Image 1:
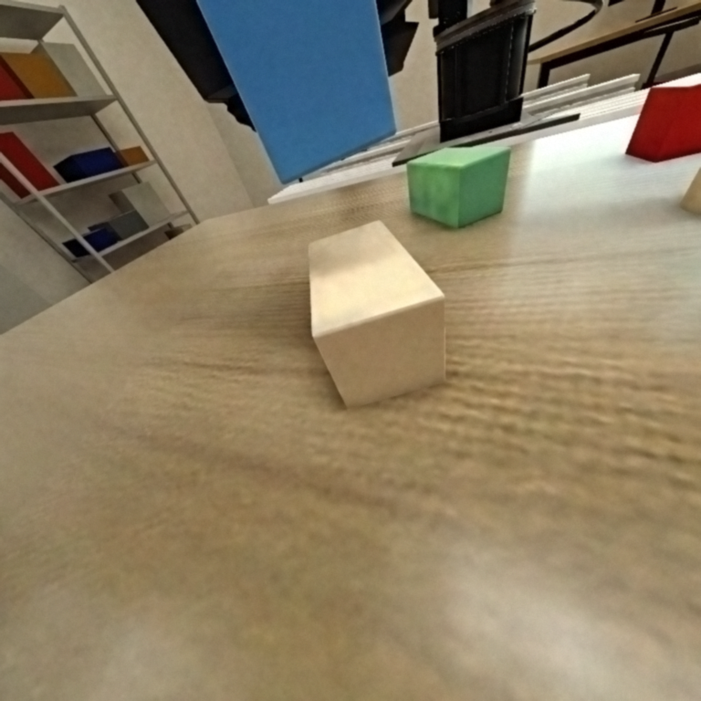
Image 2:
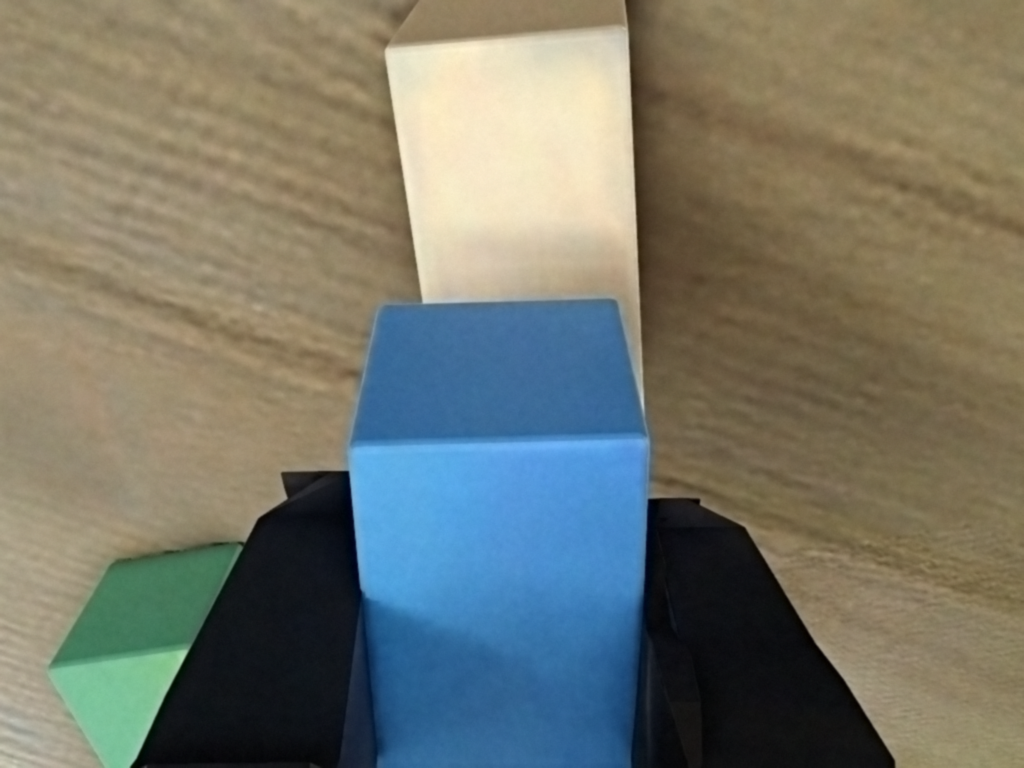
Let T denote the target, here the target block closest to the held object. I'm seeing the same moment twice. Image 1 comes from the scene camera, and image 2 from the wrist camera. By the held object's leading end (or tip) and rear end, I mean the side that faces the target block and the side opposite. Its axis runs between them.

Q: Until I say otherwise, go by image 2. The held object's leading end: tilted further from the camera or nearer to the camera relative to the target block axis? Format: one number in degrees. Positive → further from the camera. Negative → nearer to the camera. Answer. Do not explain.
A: 1
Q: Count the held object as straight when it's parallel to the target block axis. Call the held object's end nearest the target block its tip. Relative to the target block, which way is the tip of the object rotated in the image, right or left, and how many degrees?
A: Left, 5 degrees
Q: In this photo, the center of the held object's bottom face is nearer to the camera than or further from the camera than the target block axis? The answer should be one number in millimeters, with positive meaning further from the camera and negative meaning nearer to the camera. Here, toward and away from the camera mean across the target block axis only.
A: 21.7
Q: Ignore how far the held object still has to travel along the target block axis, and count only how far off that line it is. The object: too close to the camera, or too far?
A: Too far
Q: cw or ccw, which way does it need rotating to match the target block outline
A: ccw
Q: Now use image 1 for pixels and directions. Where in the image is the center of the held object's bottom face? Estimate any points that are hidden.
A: (333, 150)
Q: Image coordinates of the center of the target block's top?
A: (355, 260)
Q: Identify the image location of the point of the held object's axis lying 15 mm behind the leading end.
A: (312, 80)
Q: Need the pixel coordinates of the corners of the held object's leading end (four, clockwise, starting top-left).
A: (300, 159), (369, 127), (399, 134), (275, 189)
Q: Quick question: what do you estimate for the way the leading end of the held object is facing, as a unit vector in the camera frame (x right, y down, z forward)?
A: [0.33, 0.68, 0.65]
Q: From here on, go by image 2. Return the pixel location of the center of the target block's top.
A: (526, 266)
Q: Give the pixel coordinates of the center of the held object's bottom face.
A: (506, 510)
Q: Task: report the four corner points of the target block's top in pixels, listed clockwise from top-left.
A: (379, 44), (630, 23), (647, 451), (443, 459)
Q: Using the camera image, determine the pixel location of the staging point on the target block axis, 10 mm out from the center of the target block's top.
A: (521, 299)
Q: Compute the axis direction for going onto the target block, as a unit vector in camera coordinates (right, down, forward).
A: [0.07, -0.50, 0.86]
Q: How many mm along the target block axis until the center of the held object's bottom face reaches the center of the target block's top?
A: 24.7 mm
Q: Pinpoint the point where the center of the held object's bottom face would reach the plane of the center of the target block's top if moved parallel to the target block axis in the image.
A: (518, 406)
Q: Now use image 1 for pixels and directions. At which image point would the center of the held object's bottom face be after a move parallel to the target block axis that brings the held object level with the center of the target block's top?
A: (354, 234)
